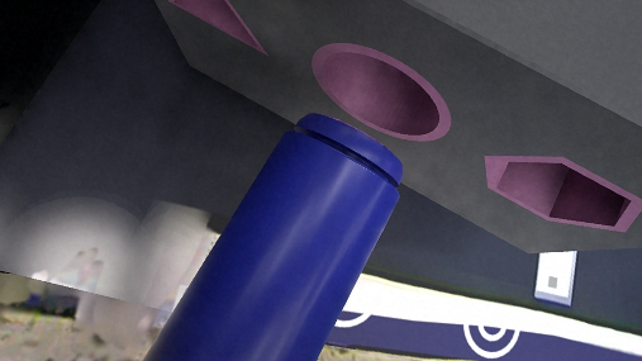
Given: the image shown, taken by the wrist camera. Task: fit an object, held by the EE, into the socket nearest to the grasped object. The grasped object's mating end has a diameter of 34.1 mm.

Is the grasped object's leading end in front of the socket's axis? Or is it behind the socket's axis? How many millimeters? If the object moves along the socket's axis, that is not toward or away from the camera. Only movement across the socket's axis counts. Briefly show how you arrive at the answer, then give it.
Leading end at (355, 139), socket at (377, 97)
Gap along the axis ≈ 15.4 mm
Pushed straight in, it lands at (383, 90)
Its miss has a component of 9.5 px toward the viewer
Scale that way ≈ 1.77 px/mm
Offset = 9.5 / 1.77 = 5.4 mm
Answer: in front, 5.4 mm
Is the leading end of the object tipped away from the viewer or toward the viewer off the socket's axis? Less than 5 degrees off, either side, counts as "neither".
toward
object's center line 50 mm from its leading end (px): (254, 319)
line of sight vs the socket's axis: 64 degrees
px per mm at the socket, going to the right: 3.7
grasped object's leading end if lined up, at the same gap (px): (350, 144)
